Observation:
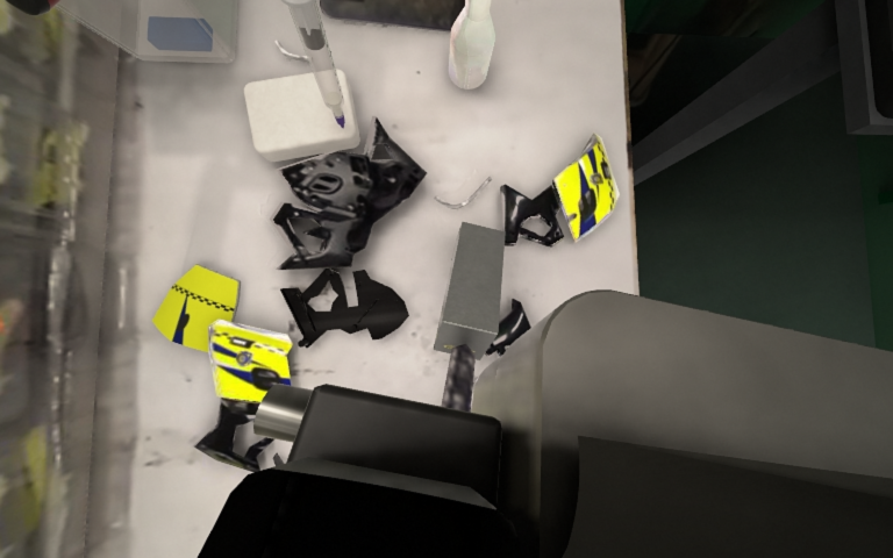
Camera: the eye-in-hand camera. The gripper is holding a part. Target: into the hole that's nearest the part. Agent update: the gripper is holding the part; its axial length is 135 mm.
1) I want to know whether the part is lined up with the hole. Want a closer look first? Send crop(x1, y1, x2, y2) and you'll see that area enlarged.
crop(430, 310, 550, 430)
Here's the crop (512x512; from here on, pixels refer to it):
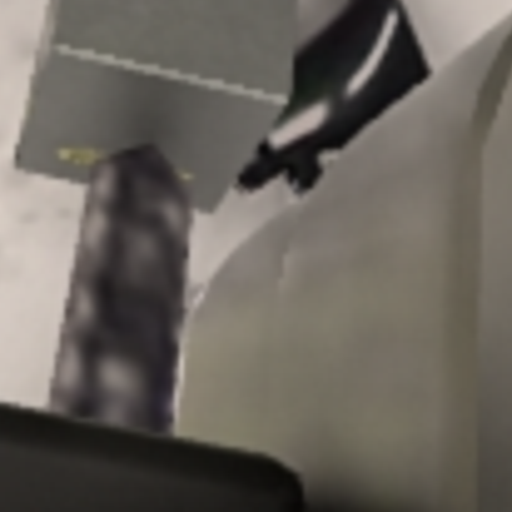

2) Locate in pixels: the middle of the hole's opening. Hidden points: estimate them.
(125, 164)

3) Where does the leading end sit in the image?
(143, 142)

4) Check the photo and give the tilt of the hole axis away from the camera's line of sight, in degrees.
65

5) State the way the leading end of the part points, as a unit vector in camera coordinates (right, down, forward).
[0.15, -0.83, 0.54]

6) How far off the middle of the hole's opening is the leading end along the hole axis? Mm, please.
0.1 mm

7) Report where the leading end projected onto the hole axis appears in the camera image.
(125, 165)

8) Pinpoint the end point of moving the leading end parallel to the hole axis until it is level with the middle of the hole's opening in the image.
(144, 141)

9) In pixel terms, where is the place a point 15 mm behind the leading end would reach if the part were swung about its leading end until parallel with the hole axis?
(124, 275)

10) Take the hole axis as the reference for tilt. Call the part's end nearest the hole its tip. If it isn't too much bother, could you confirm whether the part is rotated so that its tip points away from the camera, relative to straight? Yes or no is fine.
No

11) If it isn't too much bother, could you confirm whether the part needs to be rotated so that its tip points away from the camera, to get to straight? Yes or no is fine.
Yes

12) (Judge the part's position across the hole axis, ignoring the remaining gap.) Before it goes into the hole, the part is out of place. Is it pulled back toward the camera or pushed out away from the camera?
Pulled back

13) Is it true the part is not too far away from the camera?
Yes
